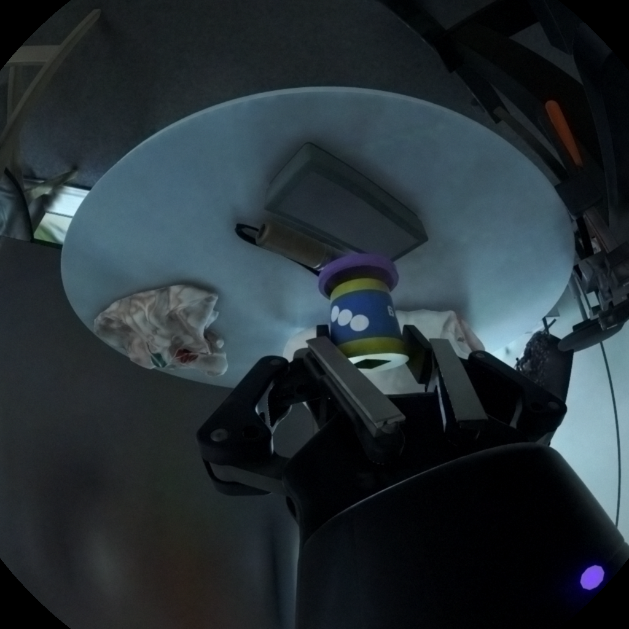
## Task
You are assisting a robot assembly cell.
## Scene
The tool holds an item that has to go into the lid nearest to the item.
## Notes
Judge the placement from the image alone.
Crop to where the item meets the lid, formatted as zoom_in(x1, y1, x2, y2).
zoom_in(280, 230, 450, 400)
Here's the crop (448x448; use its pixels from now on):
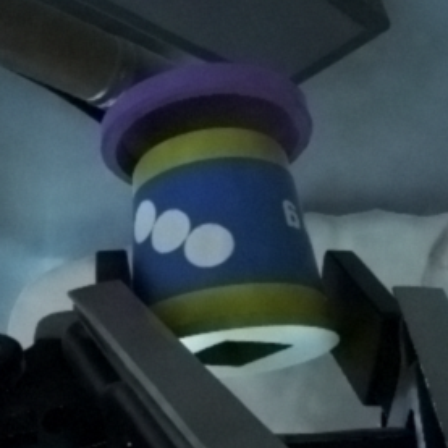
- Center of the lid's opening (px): [207, 147]
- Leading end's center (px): [209, 166]
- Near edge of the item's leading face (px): [204, 126]
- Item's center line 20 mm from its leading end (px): [219, 242]
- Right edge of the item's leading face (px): [286, 156]
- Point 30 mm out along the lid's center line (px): [221, 263]
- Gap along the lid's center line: 2.2 mm
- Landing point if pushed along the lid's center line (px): [208, 159]

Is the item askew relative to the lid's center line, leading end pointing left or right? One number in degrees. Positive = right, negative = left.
-1

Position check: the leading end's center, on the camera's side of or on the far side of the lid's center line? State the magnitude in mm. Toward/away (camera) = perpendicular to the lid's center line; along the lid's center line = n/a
5.7 mm to the far side

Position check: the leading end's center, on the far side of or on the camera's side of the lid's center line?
Far side

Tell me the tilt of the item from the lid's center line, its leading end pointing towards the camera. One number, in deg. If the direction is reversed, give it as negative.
1
